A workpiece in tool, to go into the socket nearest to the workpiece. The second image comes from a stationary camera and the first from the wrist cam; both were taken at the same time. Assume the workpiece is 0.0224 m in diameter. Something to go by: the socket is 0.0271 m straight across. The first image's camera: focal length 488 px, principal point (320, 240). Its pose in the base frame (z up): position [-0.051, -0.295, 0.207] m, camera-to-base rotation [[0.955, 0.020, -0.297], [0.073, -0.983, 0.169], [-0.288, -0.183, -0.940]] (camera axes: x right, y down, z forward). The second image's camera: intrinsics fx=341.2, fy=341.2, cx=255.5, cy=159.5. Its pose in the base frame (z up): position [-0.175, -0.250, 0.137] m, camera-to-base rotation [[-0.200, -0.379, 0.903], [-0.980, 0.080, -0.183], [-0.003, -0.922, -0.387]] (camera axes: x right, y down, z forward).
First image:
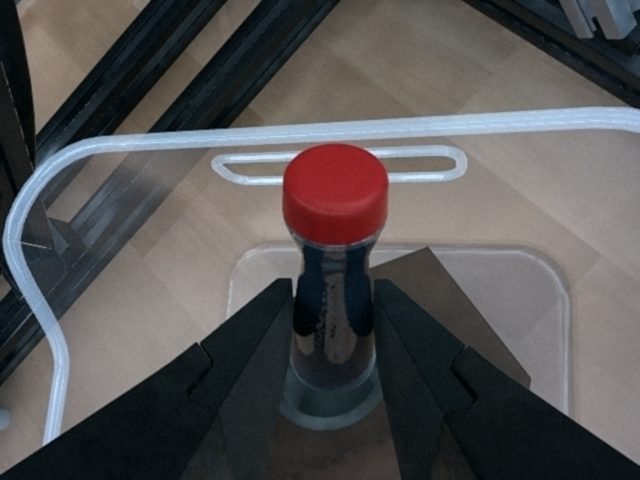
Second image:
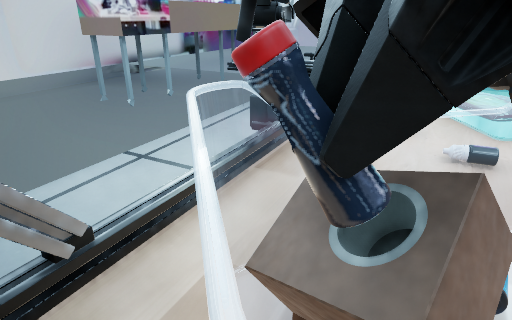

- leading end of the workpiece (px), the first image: (332, 354)
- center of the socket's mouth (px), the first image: (328, 370)
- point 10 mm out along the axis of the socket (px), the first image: (321, 349)
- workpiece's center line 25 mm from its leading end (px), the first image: (333, 301)
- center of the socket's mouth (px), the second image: (374, 221)
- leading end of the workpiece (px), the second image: (359, 206)
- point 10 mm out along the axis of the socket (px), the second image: (360, 202)
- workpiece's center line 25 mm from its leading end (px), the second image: (321, 144)
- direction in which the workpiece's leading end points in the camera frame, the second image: [0.55, 0.80, 0.24]
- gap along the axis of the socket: 7.0 mm
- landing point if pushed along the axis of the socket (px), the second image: (368, 219)
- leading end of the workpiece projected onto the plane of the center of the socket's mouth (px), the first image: (336, 369)
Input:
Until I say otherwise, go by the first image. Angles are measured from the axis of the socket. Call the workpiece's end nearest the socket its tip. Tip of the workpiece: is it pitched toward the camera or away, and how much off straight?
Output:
Away, 10°
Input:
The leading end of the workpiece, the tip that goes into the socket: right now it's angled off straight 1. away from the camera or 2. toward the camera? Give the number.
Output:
1
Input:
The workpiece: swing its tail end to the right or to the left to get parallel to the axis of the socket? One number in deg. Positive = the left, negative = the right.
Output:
8
